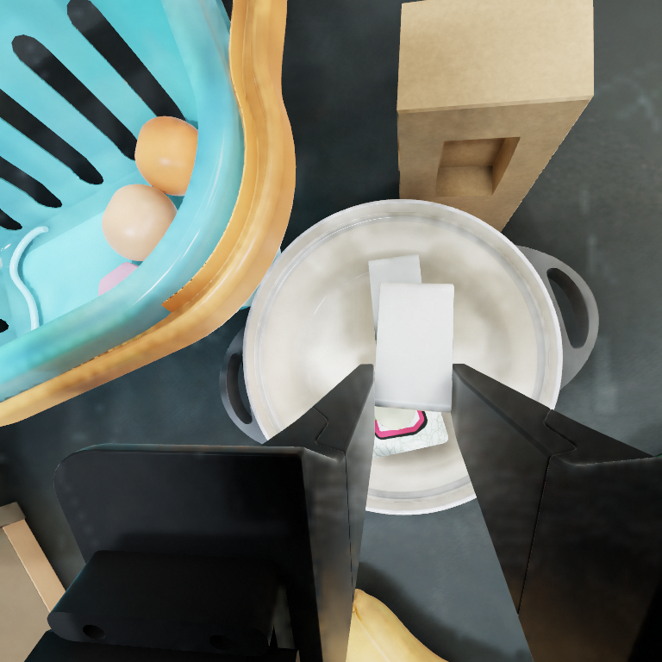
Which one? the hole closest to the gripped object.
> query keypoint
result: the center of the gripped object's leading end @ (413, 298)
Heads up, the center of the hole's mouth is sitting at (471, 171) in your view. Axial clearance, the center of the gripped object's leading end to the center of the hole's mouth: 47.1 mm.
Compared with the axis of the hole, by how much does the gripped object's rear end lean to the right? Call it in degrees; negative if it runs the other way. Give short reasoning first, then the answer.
Leading end at (413, 298)
30 mm back along its center line: (409, 388)
If it were straight, that would be at (409, 388)
The difference has a component of 0.4 px to the right
At about 3.12 px/mm, that's 0.4 / 3.12 = 0.1 mm
Its rear end leans asin(0.1 / 30) = 0° that way
Final answer: 0
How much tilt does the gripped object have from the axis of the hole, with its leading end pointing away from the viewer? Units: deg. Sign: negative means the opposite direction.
+6
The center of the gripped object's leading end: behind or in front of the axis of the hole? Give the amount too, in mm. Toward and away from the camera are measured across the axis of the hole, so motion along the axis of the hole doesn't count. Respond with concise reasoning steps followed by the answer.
Leading end at (413, 298), hole at (471, 171)
Gap along the axis ≈ 47.1 mm
Pushed straight in, it lands at (418, 166)
Its miss has a component of 9.3 px toward the viewer
Scale that way ≈ 1.5 px/mm
Offset = 9.3 / 1.5 = 6.2 mm
Final answer: In front, 6.2 mm
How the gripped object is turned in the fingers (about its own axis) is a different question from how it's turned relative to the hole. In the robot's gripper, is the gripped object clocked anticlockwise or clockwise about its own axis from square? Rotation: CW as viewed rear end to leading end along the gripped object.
Anticlockwise
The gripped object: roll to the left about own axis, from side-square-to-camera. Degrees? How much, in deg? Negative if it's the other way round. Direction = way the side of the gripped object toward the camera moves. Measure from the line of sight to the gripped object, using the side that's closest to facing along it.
-2
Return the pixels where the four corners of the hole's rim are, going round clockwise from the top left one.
(442, 141), (522, 136), (493, 195), (433, 197)
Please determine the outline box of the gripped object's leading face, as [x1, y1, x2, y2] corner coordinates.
[380, 280, 454, 313]
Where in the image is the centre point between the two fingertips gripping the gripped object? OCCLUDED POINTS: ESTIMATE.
(404, 380)
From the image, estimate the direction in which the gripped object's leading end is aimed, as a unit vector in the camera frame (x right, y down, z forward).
[0.08, -0.98, 0.19]
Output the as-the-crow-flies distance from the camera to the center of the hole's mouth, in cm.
15.1 cm
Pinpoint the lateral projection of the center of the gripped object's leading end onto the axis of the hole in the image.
(467, 302)
